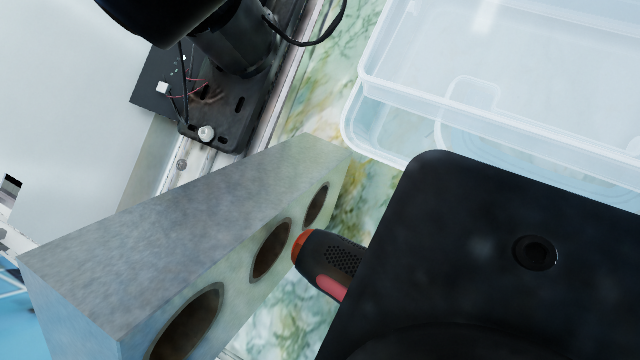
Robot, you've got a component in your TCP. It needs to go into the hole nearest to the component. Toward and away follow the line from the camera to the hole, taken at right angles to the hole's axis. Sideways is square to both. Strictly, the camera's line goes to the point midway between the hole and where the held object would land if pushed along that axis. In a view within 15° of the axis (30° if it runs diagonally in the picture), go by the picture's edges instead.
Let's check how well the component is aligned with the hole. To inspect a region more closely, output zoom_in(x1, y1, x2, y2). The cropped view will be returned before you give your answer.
zoom_in(220, 150, 380, 310)
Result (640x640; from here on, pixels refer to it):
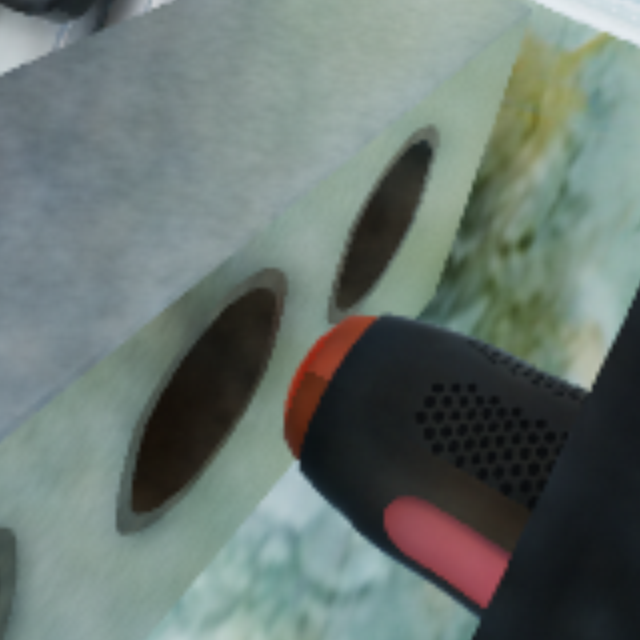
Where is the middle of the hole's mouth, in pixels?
(207, 398)
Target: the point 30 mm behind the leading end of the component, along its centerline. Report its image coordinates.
(507, 484)
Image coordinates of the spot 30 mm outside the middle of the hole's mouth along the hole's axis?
(426, 524)
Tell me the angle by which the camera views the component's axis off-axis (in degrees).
75 deg
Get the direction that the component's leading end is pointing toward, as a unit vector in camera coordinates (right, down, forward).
[-0.86, -0.42, 0.28]
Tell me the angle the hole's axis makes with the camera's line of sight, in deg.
72 deg
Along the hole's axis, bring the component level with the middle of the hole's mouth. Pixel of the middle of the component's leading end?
(271, 350)
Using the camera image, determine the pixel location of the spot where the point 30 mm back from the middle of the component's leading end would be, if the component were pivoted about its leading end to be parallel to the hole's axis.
(508, 481)
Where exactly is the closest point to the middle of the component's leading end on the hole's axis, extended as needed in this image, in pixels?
(245, 419)
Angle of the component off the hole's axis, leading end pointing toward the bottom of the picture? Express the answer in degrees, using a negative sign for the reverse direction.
-1
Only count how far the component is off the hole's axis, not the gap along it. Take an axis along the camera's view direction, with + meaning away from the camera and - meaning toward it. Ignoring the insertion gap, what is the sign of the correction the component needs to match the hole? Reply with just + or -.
-
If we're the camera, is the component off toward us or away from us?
away from us
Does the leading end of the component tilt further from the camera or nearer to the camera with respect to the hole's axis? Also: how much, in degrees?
Further, 1 deg
